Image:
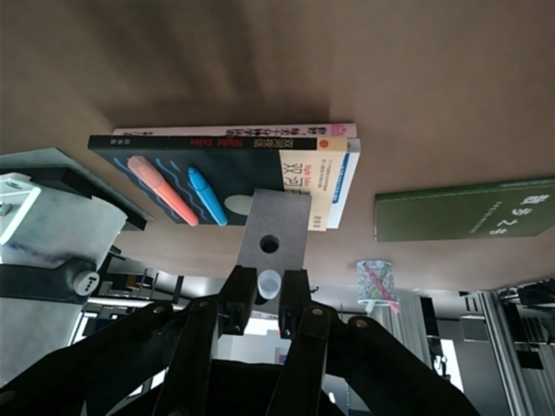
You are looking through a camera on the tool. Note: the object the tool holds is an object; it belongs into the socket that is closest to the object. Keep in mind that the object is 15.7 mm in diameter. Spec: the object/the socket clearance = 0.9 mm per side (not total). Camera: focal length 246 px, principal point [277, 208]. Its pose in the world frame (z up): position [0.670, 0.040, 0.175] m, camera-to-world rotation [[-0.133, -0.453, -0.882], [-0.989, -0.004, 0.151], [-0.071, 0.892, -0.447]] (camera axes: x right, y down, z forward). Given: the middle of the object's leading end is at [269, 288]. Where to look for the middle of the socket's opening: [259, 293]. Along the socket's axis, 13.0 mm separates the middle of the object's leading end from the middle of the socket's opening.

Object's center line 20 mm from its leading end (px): [269, 284]
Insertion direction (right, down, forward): [0.03, 0.45, 0.89]
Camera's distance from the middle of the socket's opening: 21.3 cm
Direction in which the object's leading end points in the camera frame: [-0.04, 0.44, 0.89]
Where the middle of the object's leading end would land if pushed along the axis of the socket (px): [269, 290]
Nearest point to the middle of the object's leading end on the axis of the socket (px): [257, 291]

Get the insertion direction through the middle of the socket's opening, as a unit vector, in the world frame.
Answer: [-0.99, 0.11, 0.00]

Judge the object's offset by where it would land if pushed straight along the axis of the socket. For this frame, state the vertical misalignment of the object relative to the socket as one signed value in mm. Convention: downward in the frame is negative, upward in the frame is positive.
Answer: +2 mm

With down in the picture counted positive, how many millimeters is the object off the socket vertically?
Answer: -2 mm

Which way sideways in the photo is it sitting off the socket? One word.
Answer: right

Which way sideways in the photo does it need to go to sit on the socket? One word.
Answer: left

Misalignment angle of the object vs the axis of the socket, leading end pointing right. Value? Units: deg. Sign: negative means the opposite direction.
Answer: -4.1

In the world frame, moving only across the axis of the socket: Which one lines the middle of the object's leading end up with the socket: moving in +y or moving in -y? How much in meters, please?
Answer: 0.008 m +y

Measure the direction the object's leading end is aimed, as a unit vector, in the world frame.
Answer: [-0.98, 0.18, 0.00]
